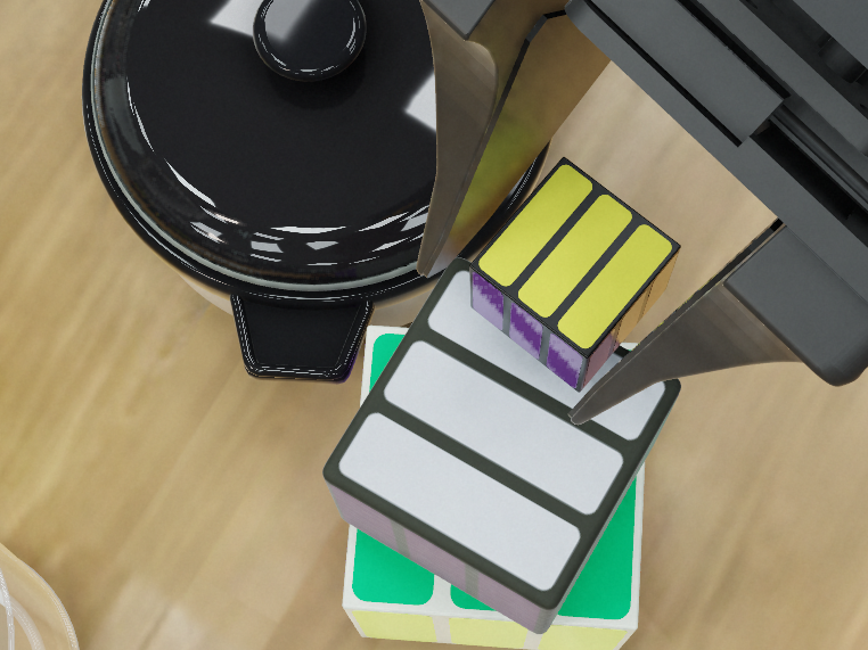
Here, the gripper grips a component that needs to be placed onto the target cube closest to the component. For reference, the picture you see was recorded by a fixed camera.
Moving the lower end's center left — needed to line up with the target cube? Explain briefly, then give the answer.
Lower end at (568, 297), target cube at (502, 426)
Gap along the axis ≈ 8.8 mm
Pushed straight on, it lands at (566, 309)
Its miss has a component of 65.2 px right
Scale that way ≈ 4.84 px/mm
Offset = 65.2 / 4.84 = 13.5 mm
Final answer: Yes
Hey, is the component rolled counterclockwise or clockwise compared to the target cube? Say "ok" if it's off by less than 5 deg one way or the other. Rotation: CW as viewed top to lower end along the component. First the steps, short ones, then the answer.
Across its lower end, its midline runs from (513, 255) to (623, 341)
Matched to the target cube, that would run from (507, 264) to (630, 332)
So it's rolled about 9° clockwise
Final answer: Clockwise
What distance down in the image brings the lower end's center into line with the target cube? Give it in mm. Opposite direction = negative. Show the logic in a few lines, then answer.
Lower end at (568, 297), target cube at (502, 426)
Gap along the axis ≈ 8.8 mm
Pushed straight on, it lands at (566, 309)
Its miss has a component of 116.1 px up in the image
Scale that way ≈ 4.69 px/mm
Offset = 116.1 / 4.69 = 24.8 mm
Final answer: 24.8
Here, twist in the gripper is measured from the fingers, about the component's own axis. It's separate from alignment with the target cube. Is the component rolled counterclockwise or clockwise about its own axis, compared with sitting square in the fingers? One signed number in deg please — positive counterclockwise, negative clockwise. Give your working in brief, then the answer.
Across its lower end, its midline runs from (513, 255) to (623, 341)
Square in the fingers, that would run from (517, 251) to (619, 345)
So it's rolled about 5° counterclockwise
Final answer: 5
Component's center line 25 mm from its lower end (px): (574, 261)
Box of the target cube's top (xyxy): [319, 252, 684, 610]
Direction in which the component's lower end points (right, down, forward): [0.03, 0.26, 0.96]
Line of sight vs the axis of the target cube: 12 deg
